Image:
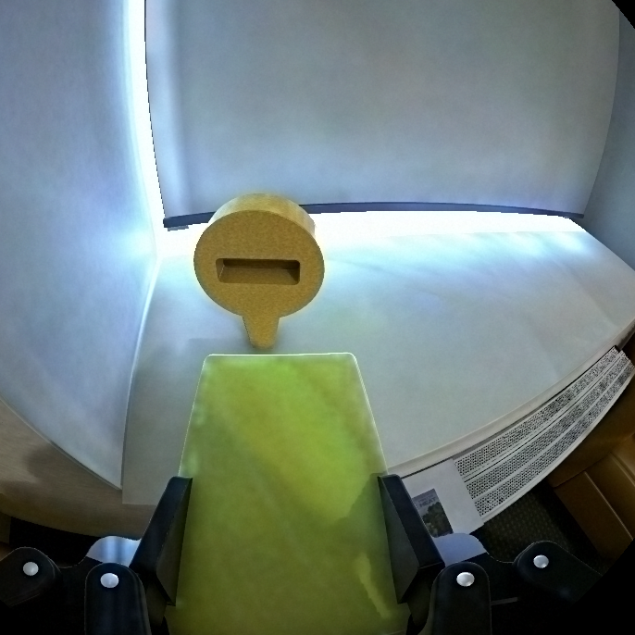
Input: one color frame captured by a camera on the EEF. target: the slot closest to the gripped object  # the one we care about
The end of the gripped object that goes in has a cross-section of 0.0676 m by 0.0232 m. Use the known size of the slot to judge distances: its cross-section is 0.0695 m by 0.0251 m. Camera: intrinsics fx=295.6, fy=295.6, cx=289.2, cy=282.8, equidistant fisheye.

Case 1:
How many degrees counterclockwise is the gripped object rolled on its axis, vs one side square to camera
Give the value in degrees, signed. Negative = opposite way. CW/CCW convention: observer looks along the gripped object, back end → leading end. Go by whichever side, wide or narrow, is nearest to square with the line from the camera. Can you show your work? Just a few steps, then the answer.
Across its leading end, its midline runs from (210, 368) to (349, 366)
Square to the camera, that would run from (210, 368) to (349, 365)
So it's rolled about 0°
Answer: 0

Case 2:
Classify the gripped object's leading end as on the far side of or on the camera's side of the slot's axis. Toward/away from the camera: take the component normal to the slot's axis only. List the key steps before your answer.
Leading end at (280, 368), slot at (257, 271)
Gap along the axis ≈ 115.8 mm
Pushed straight in, it lands at (288, 242)
Its miss has a component of 33.4 px towards the camera
Scale that way ≈ 1.06 px/mm
Offset = 33.4 / 1.06 = 31.5 mm
Answer: Camera's side

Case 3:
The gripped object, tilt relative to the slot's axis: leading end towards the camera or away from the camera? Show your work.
If it were straight, the gripped object would be seen about 54° from end-on
It's seen about 46° from end-on
Its back end leans 54 - 46 = 8° towards the camera, so its leading end points away from the camera
Answer: Away

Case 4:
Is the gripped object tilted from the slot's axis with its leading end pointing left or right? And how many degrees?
Left, 3°

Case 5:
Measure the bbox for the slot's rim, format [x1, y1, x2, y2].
[214, 258, 300, 285]

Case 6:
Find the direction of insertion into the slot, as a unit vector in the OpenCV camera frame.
[0.03, -0.61, 0.79]

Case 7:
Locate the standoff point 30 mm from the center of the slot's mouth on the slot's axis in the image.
(252, 295)

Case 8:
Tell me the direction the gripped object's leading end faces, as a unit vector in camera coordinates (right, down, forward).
[-0.04, -0.49, 0.87]

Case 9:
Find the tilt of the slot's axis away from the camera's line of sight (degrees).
36°
